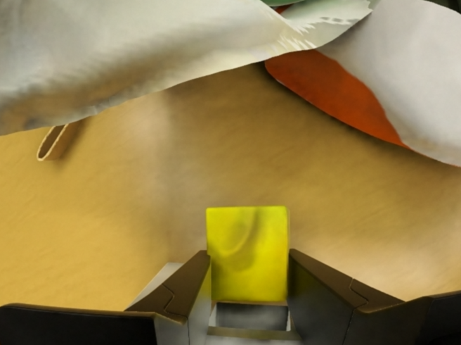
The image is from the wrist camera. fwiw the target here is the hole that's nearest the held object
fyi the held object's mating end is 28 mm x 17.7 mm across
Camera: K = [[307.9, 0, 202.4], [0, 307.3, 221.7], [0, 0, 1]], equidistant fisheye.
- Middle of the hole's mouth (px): (250, 315)
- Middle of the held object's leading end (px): (250, 296)
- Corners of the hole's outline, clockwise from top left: (215, 301), (288, 305), (292, 331), (206, 325)
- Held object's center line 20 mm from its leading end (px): (250, 242)
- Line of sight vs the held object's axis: 76 degrees
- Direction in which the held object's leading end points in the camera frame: [0.02, 1.00, 0.01]
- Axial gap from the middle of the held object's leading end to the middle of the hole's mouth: 6 mm
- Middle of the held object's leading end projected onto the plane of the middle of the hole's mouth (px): (249, 310)
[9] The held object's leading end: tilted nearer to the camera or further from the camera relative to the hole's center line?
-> Nearer
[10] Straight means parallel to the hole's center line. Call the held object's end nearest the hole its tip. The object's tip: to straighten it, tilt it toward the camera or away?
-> Away, by 11°.
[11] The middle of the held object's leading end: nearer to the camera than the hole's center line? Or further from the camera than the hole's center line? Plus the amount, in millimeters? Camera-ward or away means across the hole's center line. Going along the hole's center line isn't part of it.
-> 4 mm further
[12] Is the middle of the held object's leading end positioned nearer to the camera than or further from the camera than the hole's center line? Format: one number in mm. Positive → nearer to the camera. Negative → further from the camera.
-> -4
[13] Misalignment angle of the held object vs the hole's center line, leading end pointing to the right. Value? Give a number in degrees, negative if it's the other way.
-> 3
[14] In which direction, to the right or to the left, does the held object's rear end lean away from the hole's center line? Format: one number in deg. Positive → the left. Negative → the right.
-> 3
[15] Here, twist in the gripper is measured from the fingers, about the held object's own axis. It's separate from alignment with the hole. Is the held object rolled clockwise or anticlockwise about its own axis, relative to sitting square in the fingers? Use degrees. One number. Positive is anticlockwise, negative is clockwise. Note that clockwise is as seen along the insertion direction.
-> -16
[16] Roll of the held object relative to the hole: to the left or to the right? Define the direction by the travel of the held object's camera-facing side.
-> Left
